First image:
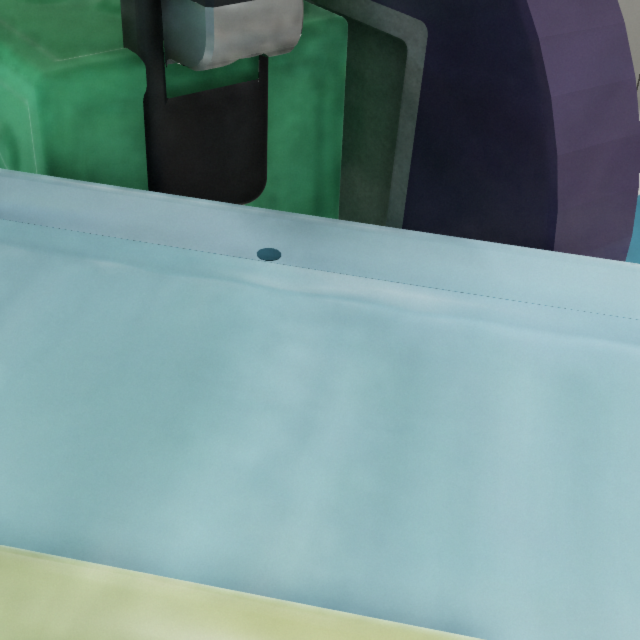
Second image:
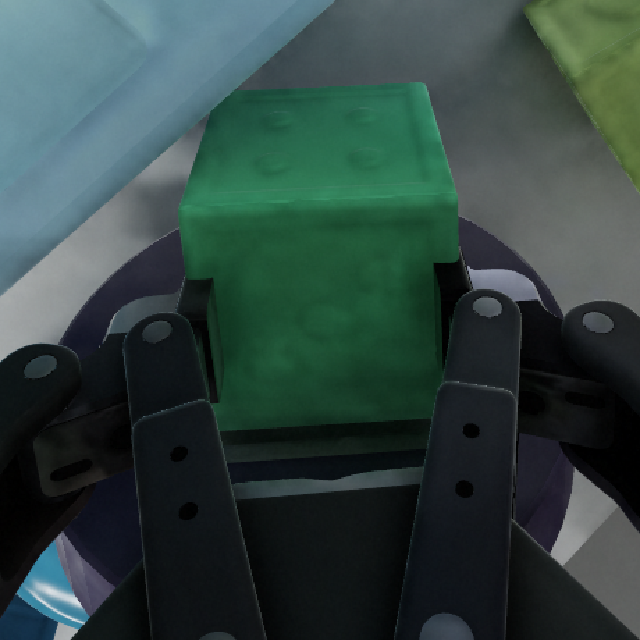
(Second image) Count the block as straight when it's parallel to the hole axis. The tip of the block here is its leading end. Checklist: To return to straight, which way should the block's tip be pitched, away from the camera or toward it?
The tip should be pitched 3° away from the camera.
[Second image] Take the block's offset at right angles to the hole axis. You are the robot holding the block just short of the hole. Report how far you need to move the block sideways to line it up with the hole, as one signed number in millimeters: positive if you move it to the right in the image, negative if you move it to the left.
-5 mm
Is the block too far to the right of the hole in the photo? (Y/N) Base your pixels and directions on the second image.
Y
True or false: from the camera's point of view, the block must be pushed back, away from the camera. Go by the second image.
True
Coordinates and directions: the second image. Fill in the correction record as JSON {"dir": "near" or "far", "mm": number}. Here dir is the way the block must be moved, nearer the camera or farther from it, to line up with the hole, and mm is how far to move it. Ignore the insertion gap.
{"dir": "far", "mm": 4}
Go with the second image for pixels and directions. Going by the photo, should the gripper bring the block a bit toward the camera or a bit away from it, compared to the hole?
A bit away from the camera, 4 mm.
